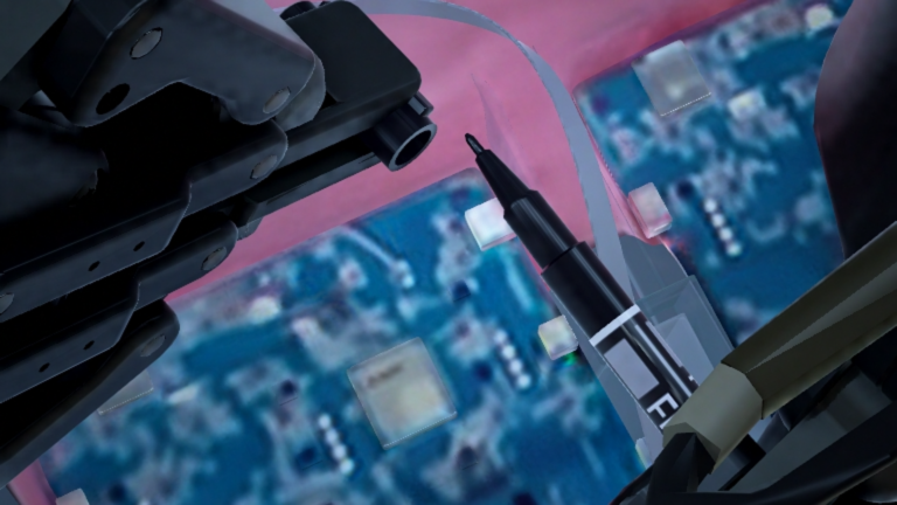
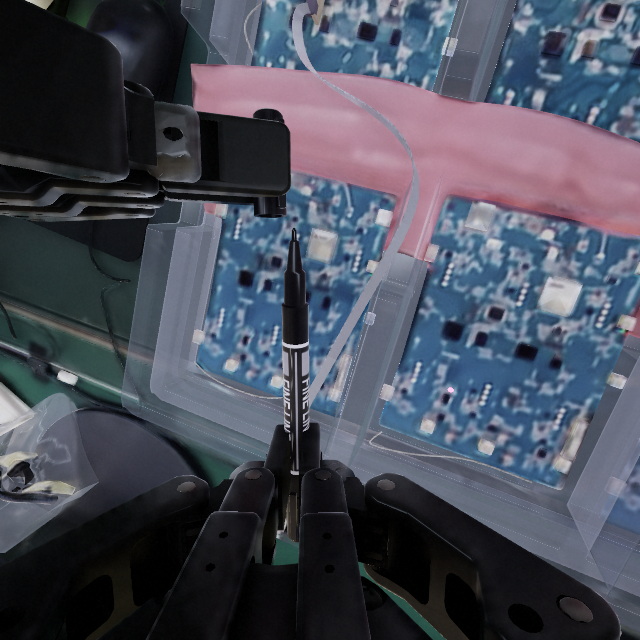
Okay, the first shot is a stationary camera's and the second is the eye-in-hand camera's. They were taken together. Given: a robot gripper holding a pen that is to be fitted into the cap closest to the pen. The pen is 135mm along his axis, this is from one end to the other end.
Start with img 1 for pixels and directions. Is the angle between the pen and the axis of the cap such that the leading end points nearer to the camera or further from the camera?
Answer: nearer
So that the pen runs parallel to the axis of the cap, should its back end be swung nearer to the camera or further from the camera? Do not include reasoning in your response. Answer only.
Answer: nearer
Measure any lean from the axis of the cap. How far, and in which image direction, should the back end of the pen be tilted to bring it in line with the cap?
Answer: 6° to the right
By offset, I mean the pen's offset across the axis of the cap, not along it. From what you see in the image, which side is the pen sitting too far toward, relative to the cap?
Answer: The right
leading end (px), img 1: (466, 133)
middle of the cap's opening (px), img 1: (412, 147)
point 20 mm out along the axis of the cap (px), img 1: (491, 231)
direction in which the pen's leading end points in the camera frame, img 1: [-0.61, -0.79, 0.10]
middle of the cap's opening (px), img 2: (270, 215)
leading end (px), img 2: (294, 227)
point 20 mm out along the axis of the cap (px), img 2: (271, 275)
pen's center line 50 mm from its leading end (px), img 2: (295, 364)
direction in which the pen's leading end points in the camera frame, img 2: [0.01, -0.94, -0.33]
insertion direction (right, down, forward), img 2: [0.01, -0.99, -0.14]
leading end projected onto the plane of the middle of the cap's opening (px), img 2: (294, 214)
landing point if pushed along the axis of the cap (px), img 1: (450, 117)
